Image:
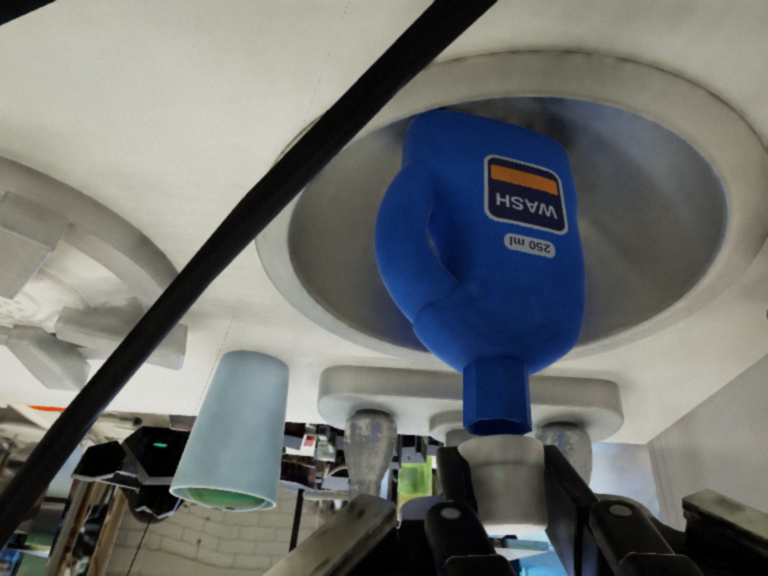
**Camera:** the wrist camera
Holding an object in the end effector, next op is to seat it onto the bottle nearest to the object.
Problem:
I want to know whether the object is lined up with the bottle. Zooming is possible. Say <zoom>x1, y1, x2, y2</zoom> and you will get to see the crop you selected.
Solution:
<zoom>430, 360, 600, 530</zoom>
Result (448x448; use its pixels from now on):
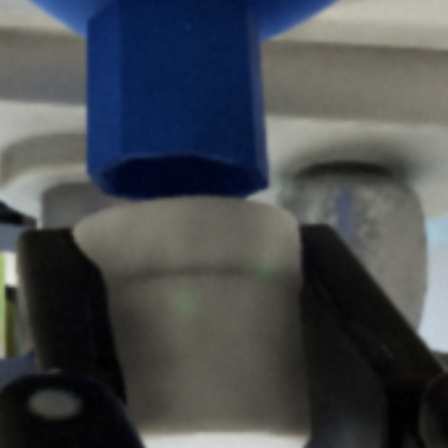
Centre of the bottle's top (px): (177, 180)
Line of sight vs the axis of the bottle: 72°
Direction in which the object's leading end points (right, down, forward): [0.00, -0.84, 0.54]
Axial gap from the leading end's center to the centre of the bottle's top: 3.6 mm
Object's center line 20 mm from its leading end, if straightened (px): (190, 417)
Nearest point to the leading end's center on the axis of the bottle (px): (179, 213)
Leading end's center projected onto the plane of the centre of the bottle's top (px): (181, 197)
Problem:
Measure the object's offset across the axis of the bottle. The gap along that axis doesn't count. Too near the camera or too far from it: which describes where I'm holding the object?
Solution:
Too far from it.
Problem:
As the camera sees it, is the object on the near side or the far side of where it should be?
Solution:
the far side
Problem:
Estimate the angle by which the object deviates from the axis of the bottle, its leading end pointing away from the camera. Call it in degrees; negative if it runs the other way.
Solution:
-1
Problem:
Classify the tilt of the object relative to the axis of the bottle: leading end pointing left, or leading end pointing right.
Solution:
Left
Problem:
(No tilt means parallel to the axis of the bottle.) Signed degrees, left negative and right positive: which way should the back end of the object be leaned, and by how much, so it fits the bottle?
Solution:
-4°
